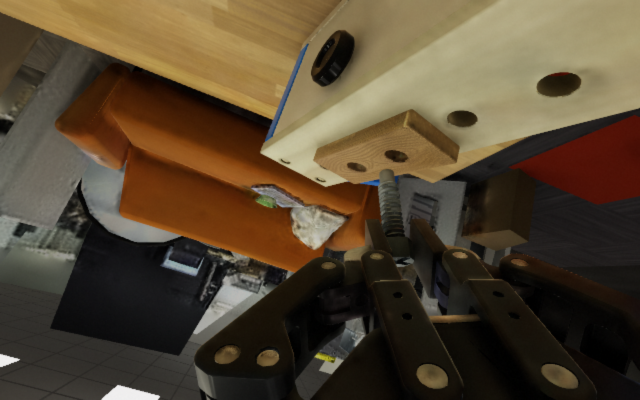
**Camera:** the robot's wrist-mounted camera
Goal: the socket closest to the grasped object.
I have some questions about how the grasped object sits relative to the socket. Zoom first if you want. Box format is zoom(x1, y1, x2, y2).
zoom(340, 130, 450, 240)
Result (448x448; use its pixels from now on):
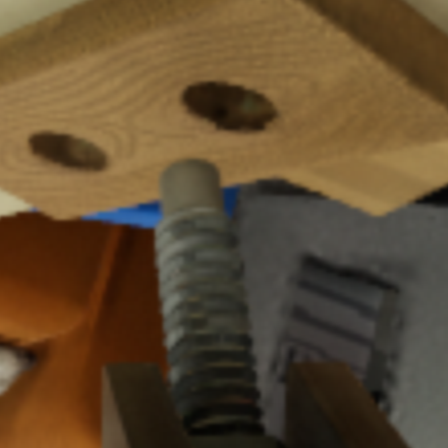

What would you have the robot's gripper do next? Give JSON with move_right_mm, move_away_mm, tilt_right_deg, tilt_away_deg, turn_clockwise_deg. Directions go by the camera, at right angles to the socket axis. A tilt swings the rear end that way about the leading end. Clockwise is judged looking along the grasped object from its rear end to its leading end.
{"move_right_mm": 2.9, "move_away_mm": -0.7, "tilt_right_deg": -18, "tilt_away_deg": 10, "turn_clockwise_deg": 0}
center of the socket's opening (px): [228, 107]
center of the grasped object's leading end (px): [188, 173]
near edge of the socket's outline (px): [234, 86]
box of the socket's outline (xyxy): [181, 83, 275, 130]
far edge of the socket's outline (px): [222, 128]
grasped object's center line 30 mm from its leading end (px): [212, 370]

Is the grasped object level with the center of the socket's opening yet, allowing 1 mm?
no
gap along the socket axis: 10.9 mm
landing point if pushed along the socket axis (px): [207, 105]
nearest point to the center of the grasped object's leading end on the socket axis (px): [210, 176]
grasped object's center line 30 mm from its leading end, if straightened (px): [134, 374]
